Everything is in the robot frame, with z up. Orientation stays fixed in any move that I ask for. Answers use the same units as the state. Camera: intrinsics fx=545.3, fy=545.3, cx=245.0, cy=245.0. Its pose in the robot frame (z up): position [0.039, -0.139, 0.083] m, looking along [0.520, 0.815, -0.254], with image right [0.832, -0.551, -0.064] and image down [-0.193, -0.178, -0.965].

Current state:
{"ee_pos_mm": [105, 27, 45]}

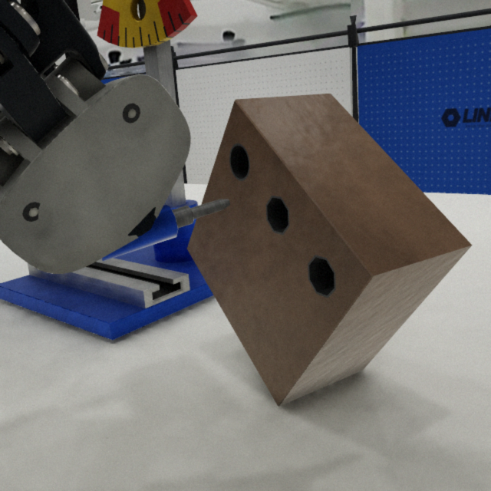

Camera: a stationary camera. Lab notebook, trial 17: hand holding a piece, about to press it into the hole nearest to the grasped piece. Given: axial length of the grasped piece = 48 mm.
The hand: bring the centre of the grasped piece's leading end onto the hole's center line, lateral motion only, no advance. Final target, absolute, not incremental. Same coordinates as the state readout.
[105, 22, 38]
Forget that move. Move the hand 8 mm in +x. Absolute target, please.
[113, 27, 45]
